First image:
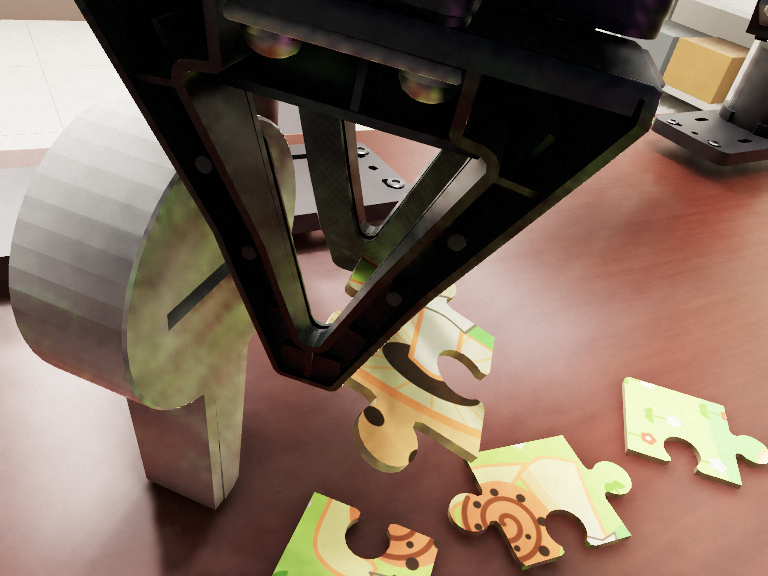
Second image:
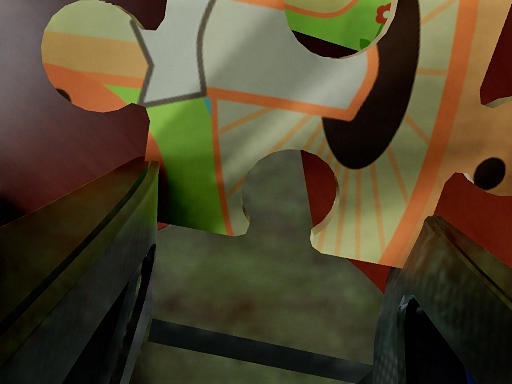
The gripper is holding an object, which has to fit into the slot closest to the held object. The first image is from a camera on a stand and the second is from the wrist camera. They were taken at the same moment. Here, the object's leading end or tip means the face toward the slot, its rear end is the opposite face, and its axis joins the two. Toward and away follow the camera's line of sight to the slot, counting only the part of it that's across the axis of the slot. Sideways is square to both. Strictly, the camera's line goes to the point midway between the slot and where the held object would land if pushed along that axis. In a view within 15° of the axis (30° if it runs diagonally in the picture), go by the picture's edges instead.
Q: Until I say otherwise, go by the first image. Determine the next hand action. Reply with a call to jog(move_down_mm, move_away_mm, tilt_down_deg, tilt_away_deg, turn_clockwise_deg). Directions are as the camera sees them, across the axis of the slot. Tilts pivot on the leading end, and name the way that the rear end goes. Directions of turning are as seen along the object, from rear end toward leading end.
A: jog(1.7, -8.2, -13, -19, -3)
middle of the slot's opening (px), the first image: [227, 267]
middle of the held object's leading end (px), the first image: [339, 299]
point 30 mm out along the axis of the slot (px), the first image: [352, 312]
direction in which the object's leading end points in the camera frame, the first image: [-0.83, -0.55, -0.13]
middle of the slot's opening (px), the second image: [269, 354]
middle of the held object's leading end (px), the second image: [277, 241]
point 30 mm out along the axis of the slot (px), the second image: [343, 249]
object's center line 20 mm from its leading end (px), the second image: [311, 106]
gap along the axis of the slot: 24.2 mm
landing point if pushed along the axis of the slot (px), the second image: [231, 325]
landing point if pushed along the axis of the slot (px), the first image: [244, 265]
